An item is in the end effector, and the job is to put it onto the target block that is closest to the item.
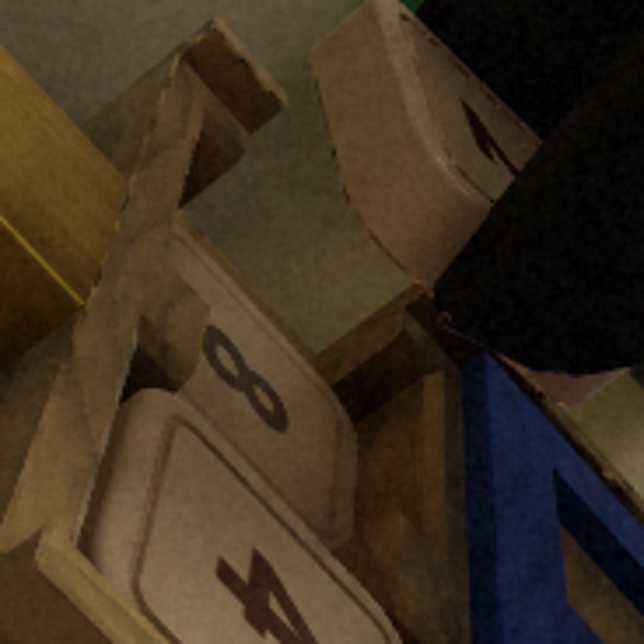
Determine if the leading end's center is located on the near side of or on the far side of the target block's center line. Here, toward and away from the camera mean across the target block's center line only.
Far side

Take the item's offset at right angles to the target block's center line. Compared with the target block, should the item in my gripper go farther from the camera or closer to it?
It should go closer to the camera.

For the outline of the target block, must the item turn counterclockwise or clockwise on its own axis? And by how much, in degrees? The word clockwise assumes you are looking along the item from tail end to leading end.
Clockwise, 16°

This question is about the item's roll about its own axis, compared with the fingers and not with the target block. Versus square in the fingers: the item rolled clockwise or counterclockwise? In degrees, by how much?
Counterclockwise, 2°

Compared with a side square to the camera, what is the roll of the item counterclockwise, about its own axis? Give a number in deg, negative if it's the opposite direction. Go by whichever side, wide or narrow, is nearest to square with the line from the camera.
34
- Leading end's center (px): (438, 226)
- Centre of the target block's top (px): (247, 379)
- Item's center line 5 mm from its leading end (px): (488, 187)
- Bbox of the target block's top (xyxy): [103, 188, 363, 594]
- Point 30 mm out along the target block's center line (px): (546, 157)
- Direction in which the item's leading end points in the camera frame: [-0.73, 0.59, 0.34]
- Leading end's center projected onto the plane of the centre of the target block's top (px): (247, 369)
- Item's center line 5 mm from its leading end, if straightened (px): (489, 188)
